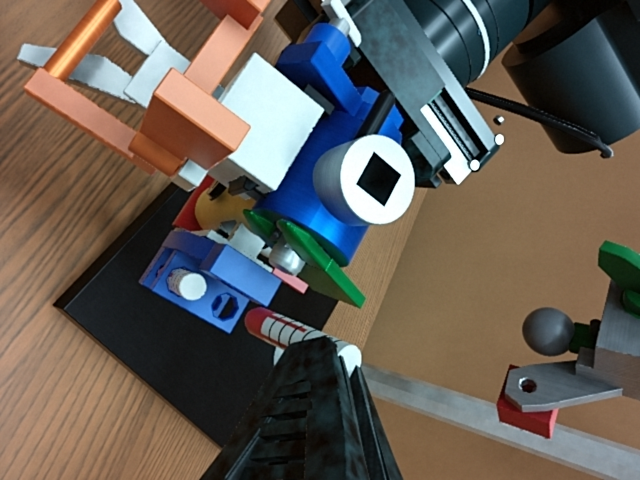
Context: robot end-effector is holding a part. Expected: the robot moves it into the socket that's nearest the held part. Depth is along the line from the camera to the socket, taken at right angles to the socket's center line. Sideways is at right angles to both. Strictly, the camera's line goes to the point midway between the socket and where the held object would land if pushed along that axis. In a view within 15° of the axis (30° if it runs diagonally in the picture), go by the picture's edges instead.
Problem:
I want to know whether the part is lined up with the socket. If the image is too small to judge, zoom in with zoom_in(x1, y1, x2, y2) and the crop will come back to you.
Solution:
zoom_in(170, 250, 320, 400)
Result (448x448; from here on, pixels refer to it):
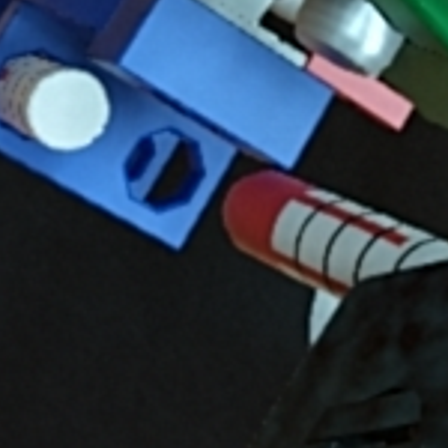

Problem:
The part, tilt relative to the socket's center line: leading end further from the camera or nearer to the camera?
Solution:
Nearer

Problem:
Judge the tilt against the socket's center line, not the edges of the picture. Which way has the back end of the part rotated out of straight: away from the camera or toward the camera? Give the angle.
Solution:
Away from the camera, 12°

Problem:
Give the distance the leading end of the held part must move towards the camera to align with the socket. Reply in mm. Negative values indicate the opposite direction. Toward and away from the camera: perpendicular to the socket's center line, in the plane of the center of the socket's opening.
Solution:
-2

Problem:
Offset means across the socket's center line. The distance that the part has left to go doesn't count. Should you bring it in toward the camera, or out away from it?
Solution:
Out away from it

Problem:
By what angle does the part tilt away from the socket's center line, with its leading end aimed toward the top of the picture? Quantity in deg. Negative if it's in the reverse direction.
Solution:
1

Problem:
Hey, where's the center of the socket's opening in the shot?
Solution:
x=164, y=170

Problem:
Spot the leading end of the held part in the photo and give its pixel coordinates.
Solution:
x=249, y=205

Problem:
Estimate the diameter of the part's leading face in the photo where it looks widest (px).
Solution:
73 px

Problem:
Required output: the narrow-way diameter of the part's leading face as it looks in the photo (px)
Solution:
59 px

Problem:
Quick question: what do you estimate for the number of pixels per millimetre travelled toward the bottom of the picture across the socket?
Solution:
7.8

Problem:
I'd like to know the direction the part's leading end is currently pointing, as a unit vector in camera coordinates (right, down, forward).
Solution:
[-0.63, -0.11, 0.77]

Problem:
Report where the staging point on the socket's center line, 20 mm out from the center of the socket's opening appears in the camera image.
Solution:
x=216, y=193

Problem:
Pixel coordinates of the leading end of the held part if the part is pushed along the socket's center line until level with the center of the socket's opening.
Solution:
x=152, y=163

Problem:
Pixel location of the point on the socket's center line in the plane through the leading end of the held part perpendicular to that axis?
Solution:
x=262, y=213
